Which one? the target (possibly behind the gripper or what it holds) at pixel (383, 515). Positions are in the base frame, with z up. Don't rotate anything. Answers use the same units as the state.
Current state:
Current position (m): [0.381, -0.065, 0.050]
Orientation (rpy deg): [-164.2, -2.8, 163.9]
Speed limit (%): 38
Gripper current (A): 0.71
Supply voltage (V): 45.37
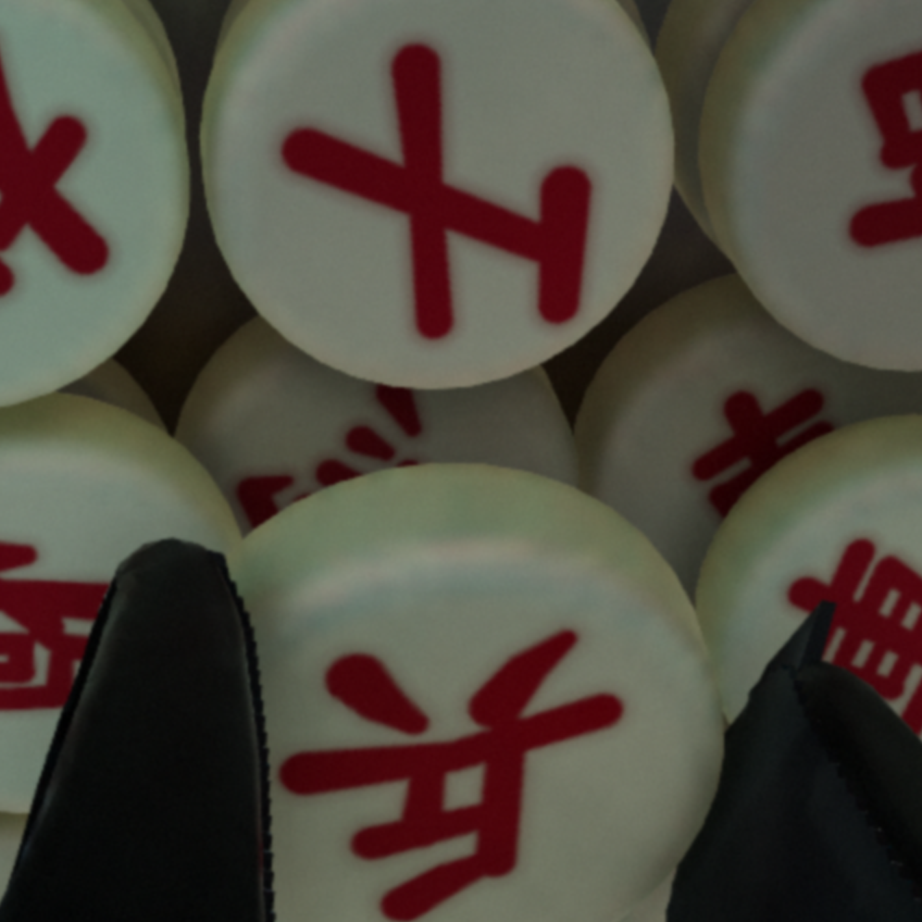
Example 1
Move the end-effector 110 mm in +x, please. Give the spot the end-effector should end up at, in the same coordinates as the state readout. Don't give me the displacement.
[0.491, -0.065, 0.050]

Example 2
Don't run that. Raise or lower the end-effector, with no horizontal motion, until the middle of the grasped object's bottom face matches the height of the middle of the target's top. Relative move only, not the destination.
[0.000, 0.000, -0.032]

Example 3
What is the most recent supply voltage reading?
45.37 V
